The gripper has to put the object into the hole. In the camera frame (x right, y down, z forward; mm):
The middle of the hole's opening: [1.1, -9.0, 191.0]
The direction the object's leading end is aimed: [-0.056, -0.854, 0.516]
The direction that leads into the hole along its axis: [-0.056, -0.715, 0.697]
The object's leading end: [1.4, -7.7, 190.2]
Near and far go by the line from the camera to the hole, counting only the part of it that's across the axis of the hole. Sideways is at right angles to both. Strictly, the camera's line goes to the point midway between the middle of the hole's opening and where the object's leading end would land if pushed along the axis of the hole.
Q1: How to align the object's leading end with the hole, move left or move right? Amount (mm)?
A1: Left, 0.2 mm

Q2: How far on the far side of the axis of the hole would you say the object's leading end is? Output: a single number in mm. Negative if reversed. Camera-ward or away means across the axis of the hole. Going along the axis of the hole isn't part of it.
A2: 0.3

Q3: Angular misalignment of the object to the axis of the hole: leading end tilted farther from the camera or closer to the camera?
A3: Closer
